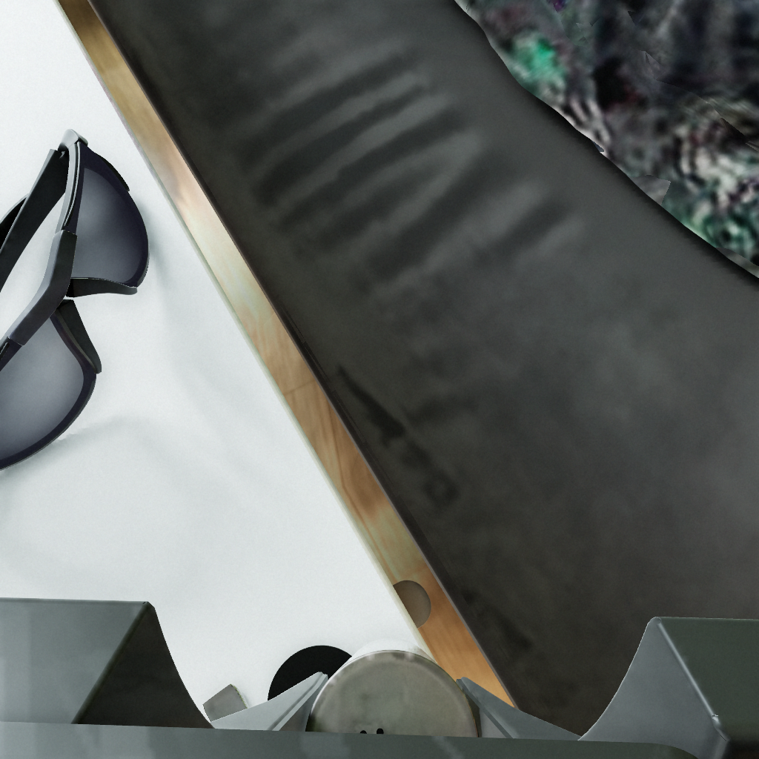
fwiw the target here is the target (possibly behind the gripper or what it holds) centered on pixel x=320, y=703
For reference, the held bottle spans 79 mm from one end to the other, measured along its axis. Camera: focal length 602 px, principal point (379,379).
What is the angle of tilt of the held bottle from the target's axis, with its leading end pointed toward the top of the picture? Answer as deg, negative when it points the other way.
-4
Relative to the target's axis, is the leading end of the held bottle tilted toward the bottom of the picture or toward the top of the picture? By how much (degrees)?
4° down
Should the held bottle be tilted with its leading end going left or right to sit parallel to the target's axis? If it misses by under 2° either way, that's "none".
none
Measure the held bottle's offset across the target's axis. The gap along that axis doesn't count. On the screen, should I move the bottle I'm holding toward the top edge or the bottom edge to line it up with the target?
bottom
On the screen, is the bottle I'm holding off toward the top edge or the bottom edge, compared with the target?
top
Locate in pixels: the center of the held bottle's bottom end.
(390,695)
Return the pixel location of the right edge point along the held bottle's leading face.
(444,695)
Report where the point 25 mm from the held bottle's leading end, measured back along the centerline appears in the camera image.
(391,706)
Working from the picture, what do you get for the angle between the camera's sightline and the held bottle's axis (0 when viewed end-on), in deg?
6
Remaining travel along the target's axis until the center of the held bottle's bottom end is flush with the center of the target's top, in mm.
Unclear when looking along the axis: probably 0 to 17 mm. A look from the side would help.
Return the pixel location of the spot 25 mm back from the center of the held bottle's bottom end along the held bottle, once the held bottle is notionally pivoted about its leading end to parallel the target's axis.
(389,714)
